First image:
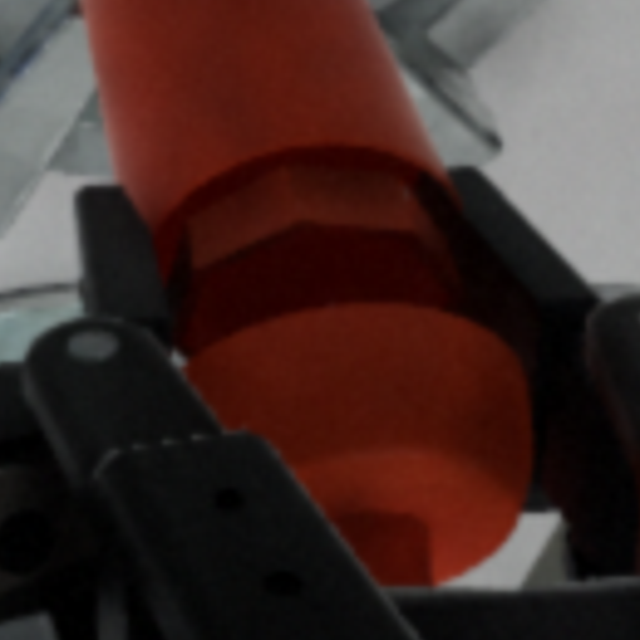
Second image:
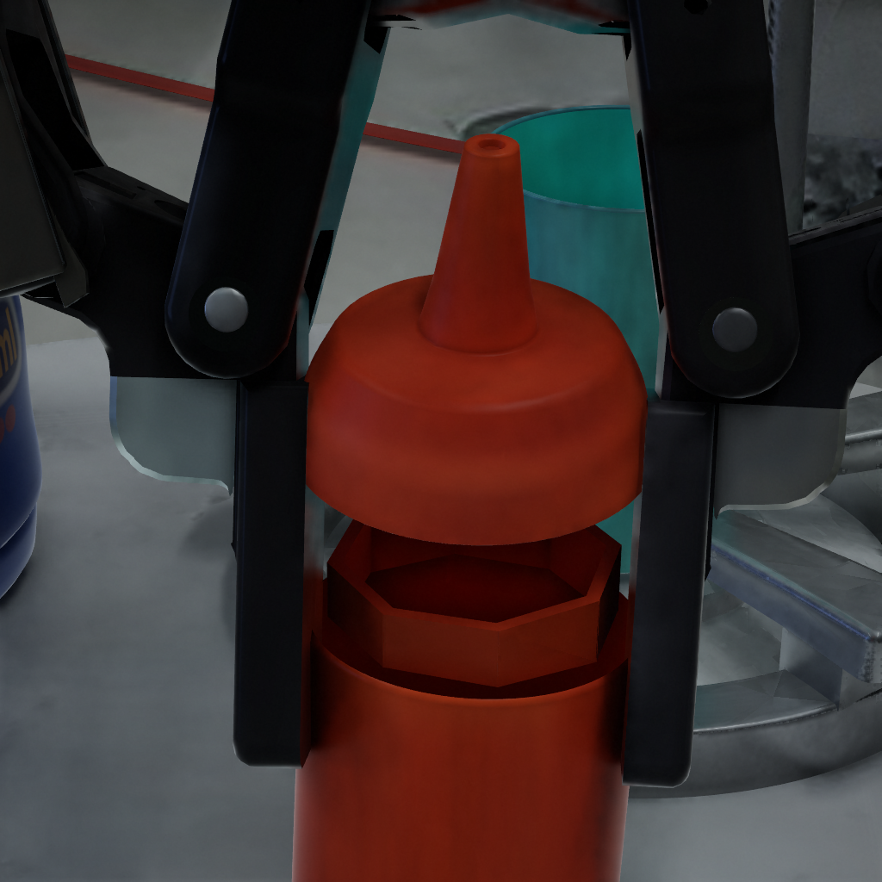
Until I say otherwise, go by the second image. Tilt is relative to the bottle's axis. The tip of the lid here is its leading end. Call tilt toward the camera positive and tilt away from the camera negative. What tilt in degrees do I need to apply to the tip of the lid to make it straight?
+4.0°
